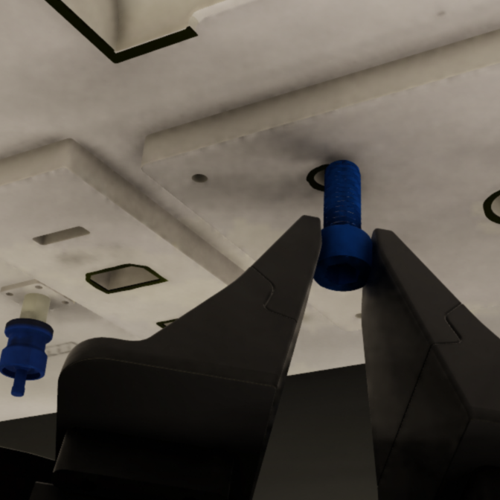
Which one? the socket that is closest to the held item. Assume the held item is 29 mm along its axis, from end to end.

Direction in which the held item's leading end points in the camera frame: [0.02, -0.73, 0.68]
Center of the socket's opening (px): (332,178)

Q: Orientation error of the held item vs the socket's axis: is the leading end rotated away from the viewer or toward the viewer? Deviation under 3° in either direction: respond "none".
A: Away

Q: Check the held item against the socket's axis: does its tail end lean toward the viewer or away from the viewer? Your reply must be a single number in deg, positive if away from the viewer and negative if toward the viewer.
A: -10.8

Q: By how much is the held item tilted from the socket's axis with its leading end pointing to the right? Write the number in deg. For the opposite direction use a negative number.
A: -0.4
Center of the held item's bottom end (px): (342,172)

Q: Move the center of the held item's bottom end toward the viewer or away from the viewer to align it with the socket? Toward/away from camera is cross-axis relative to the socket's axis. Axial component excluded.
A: Away

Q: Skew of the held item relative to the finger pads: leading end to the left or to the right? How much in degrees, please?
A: 3.7° left
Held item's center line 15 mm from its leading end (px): (342,223)
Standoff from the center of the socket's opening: 3.5 mm
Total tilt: 10.8°
